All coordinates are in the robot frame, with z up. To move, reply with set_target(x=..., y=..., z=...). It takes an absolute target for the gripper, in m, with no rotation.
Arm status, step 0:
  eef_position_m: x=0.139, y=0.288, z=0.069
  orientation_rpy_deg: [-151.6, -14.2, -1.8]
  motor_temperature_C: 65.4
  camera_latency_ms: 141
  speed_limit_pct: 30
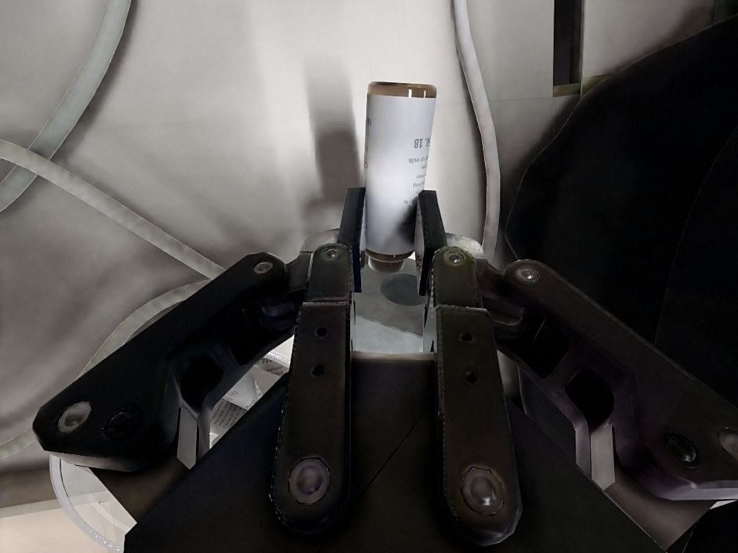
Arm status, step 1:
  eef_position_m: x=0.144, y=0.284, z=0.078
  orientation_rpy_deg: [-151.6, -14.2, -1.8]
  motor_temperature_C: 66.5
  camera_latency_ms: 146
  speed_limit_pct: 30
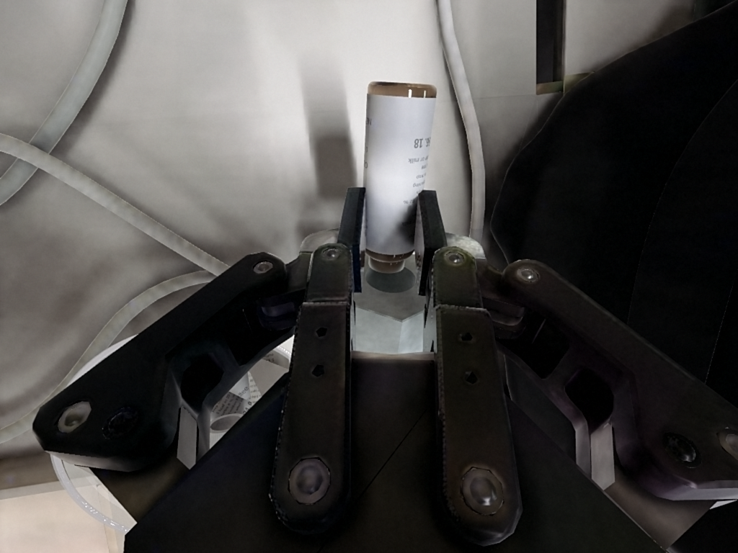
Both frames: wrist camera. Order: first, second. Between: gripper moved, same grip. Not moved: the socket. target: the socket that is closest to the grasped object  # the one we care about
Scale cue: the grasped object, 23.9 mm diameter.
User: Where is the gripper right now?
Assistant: x=0.144, y=0.284, z=0.078
